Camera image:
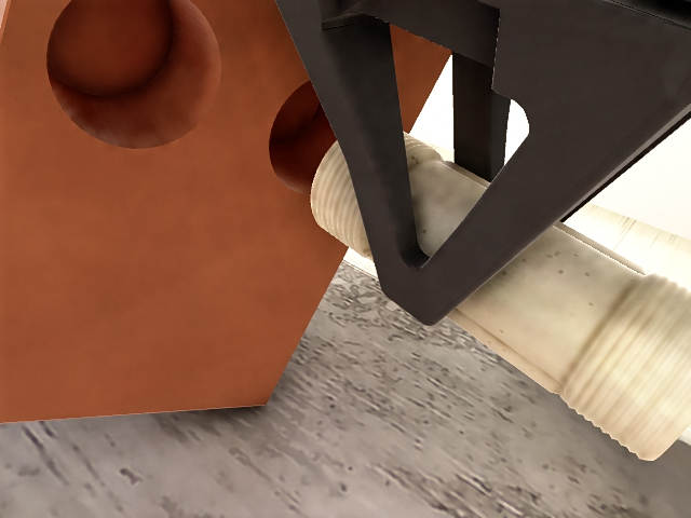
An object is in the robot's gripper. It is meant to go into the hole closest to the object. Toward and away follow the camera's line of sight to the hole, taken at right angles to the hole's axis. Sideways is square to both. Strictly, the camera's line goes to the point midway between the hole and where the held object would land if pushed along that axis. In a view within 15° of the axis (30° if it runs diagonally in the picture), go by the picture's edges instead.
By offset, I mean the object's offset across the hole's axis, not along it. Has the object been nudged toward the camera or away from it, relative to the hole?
Away from it
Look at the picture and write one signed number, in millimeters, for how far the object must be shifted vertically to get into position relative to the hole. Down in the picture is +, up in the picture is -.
-3 mm
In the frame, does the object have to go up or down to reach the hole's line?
It has to go up in the frame.
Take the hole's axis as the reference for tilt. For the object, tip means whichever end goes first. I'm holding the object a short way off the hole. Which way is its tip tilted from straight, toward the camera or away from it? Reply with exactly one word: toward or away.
toward
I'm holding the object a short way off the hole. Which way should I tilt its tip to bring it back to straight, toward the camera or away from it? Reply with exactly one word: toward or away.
away
